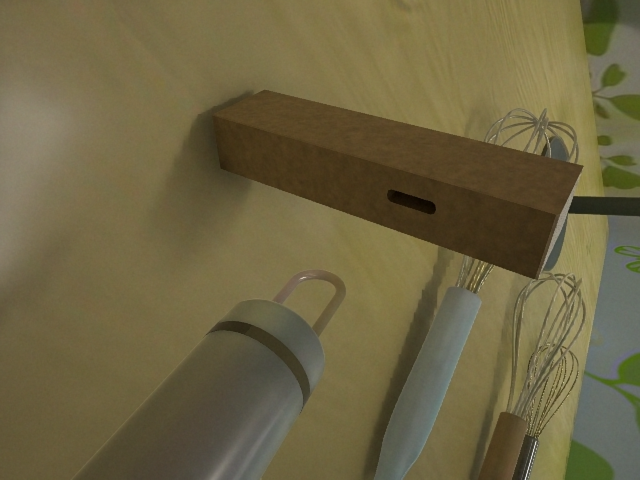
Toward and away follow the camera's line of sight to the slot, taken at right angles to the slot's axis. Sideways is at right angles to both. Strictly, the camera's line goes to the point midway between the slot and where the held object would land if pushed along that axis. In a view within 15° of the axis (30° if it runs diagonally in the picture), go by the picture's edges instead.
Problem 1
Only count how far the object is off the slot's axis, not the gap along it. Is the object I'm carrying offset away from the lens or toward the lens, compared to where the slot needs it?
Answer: It's offset toward the lens.

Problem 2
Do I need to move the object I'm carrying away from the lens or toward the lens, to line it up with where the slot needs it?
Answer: I need to move it away from the lens.

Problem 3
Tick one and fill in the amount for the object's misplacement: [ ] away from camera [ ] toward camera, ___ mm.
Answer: Toward camera, 0.8 mm

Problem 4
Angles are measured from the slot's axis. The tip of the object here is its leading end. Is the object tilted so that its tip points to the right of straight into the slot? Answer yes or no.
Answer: no

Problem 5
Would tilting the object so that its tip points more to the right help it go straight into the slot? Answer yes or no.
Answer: yes

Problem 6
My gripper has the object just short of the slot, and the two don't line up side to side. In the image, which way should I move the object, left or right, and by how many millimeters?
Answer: Right, 2.1 mm

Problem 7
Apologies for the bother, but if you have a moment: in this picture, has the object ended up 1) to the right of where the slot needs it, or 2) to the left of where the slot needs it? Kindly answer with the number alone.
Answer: 2

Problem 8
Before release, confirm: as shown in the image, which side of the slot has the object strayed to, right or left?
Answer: Left

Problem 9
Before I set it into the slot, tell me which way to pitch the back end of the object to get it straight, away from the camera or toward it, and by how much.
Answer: Away from the camera by 7°

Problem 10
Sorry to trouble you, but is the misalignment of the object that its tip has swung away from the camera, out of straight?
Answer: Yes
